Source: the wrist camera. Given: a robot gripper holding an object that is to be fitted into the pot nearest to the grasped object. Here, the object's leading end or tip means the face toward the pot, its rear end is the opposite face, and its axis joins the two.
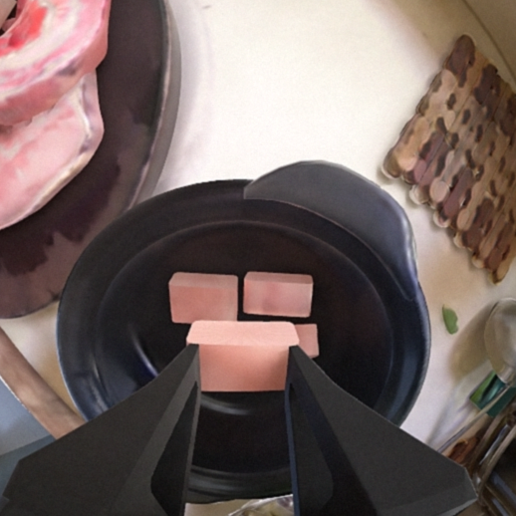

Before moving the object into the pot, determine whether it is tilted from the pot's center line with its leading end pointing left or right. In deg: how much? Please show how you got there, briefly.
Leading end at (243, 343)
10 mm back along its center line: (242, 356)
If it were straight, that would be at (242, 356)
The difference has a component of 0.1 px right
At about 2.68 px/mm, that's 0.1 / 2.68 = 0.0 mm
Its rear end leans asin(0.0 / 10) = 0° that way
Final answer: 0°
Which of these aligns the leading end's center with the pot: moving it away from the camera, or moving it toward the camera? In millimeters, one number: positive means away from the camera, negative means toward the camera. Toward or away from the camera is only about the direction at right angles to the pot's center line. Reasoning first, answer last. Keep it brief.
Leading end at (243, 343), pot at (236, 393)
Gap along the axis ≈ 0.9 mm
Pushed straight in, it lands at (243, 342)
Its miss has a component of 51.2 px toward the camera
Scale that way ≈ 1.85 px/mm
Offset = 51.2 / 1.85 = 27.7 mm
Final answer: 27.7
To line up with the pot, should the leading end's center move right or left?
left
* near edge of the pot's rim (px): (243, 193)
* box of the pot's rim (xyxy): [62, 193, 417, 491]
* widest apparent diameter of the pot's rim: 354 px
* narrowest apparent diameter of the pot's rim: 294 px
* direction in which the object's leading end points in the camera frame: [0.03, -0.14, 0.99]
